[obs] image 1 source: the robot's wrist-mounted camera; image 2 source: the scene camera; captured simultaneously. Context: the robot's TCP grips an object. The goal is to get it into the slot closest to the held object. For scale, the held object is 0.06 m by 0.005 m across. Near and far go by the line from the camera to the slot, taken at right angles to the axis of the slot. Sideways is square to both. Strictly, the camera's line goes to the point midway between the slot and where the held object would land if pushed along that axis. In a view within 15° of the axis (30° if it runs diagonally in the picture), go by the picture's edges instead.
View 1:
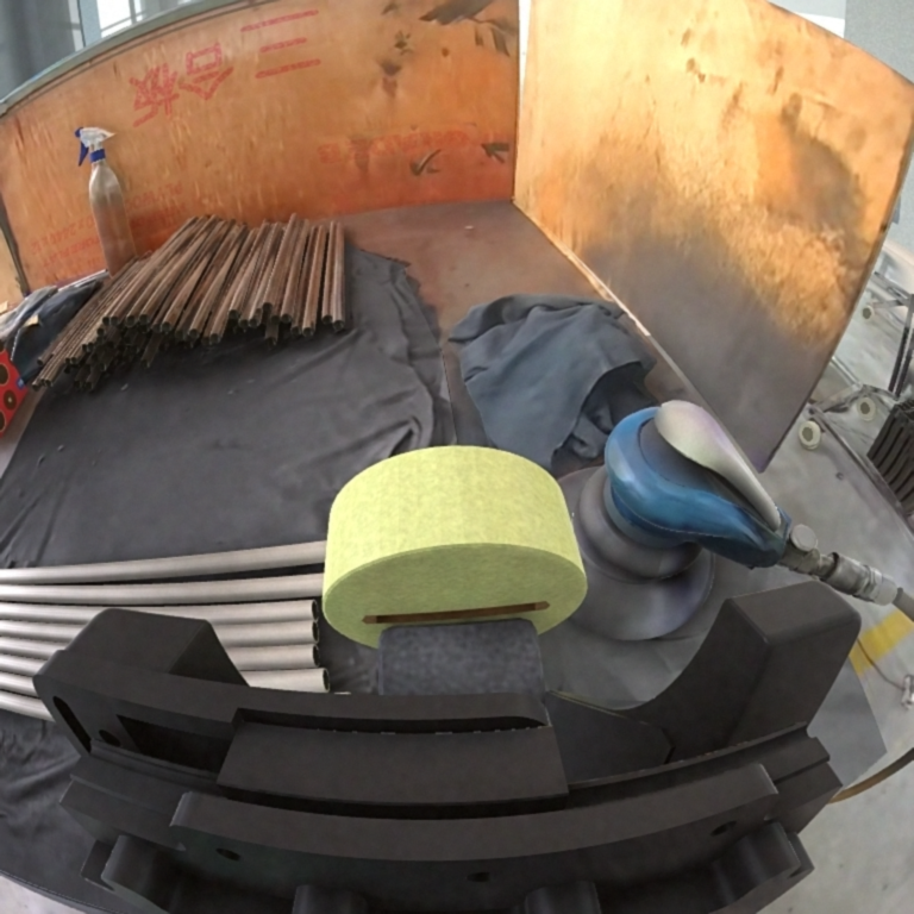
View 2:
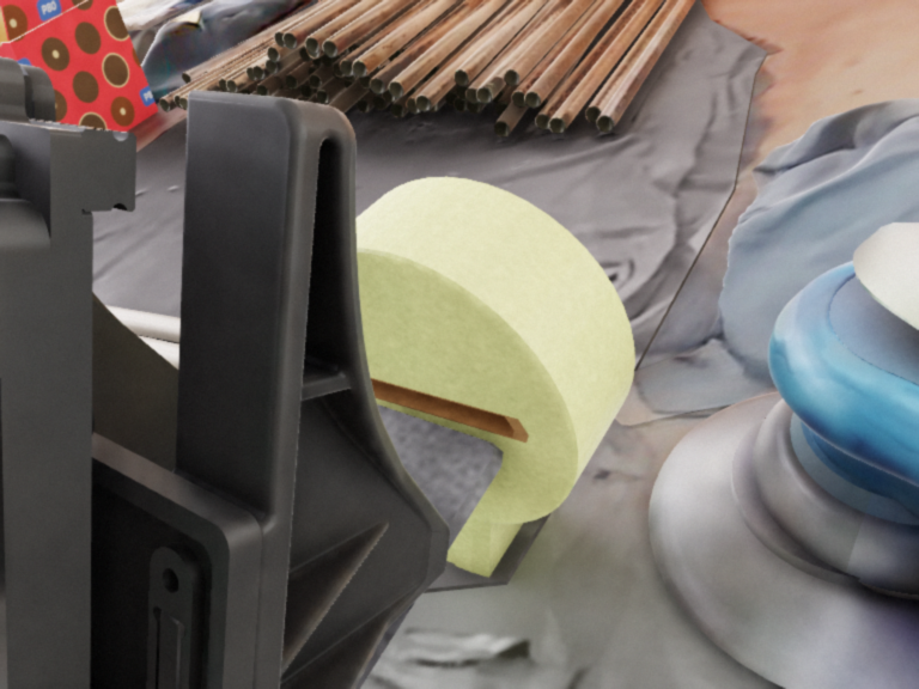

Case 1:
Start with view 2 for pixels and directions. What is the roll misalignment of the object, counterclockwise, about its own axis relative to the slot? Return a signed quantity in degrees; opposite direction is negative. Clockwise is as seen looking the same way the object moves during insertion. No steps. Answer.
-1
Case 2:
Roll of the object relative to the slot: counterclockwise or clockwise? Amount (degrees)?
Clockwise, 1 deg
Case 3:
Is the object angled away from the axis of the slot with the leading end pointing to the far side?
No
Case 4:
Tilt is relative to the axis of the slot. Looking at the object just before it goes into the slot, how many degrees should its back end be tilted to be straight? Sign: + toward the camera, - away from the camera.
+5°
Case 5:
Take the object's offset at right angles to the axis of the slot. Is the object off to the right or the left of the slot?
It's off to the right.
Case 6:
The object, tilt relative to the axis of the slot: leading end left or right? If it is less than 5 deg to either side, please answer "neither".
neither
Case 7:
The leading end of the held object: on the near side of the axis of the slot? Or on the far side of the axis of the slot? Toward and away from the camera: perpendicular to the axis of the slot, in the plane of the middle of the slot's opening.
Far side
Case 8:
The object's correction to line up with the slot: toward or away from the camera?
Toward
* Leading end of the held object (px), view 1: (456, 622)
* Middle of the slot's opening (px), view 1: (456, 614)
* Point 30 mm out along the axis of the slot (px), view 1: (463, 692)
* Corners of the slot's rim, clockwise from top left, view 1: (371, 615), (541, 602), (538, 609), (374, 623)
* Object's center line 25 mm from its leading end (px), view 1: (462, 686)
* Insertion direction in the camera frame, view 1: [-0.08, -0.73, 0.68]
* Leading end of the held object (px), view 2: (419, 418)
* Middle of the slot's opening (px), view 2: (416, 400)
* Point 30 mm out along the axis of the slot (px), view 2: (351, 475)
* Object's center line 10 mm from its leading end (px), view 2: (400, 444)
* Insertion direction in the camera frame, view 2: [0.51, -0.59, 0.62]
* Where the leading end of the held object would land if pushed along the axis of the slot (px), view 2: (420, 416)
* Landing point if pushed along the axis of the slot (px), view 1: (456, 620)
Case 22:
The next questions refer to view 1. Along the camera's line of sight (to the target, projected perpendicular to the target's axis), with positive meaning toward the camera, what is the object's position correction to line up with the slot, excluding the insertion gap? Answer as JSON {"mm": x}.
{"mm": 6.2}
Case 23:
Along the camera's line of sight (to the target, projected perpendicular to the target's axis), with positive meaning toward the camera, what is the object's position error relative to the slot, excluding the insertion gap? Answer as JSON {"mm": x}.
{"mm": -6.2}
